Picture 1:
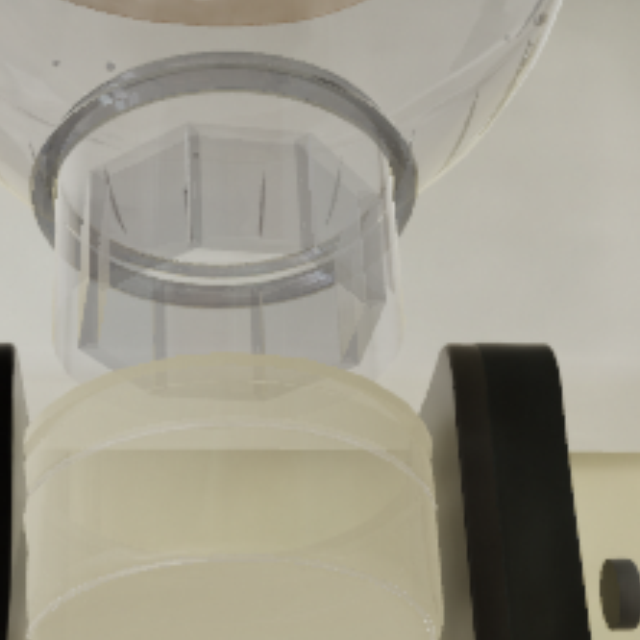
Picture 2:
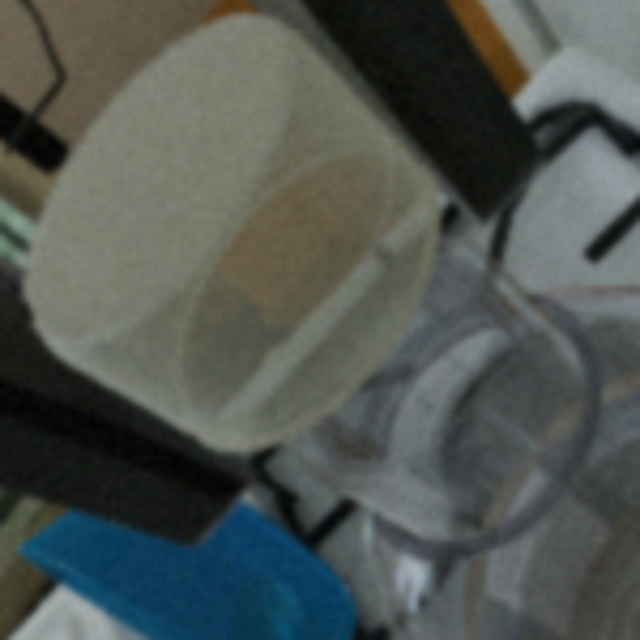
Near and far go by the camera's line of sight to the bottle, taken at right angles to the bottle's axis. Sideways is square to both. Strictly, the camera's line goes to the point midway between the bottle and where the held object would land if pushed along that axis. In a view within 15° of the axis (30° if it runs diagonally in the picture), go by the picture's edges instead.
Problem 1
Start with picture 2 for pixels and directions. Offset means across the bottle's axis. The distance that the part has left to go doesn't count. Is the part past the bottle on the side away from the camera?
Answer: Yes
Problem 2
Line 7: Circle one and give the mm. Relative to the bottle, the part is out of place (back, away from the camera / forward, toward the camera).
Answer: Back, away from the camera, 1 mm
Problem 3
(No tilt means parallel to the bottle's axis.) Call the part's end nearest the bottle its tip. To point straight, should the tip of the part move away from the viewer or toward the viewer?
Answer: away
